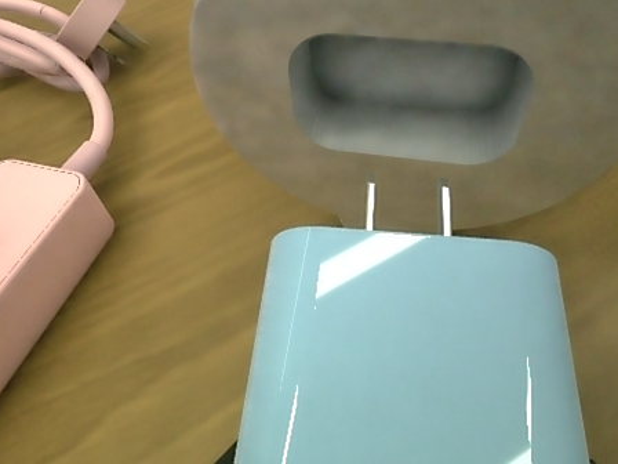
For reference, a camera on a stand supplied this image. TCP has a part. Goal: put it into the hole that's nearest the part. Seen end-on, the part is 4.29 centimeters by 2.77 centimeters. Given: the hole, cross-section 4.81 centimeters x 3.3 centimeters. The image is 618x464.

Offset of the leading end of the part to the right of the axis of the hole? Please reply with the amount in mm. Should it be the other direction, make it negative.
2
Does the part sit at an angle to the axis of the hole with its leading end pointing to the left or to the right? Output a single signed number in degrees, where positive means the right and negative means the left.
-5
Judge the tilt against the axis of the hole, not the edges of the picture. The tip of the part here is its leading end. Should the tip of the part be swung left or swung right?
It should be swung right.
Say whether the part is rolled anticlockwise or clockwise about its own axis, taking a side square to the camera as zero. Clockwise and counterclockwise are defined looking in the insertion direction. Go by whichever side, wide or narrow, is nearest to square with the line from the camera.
clockwise
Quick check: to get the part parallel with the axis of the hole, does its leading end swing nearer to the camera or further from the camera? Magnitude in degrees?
further, 10°
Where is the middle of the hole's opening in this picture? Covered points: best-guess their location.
(403, 104)
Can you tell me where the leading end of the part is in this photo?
(406, 180)
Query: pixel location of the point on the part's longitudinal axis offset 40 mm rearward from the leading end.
(404, 438)
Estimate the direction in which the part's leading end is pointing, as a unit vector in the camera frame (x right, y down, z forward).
[0.11, -0.82, 0.56]
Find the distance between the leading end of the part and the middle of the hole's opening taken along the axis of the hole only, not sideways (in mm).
20 mm
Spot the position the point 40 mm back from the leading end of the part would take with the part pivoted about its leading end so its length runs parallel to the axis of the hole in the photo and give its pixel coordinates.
(381, 425)
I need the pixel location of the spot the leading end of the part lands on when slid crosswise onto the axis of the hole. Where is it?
(394, 177)
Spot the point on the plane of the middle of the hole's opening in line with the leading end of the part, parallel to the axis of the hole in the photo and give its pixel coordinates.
(414, 106)
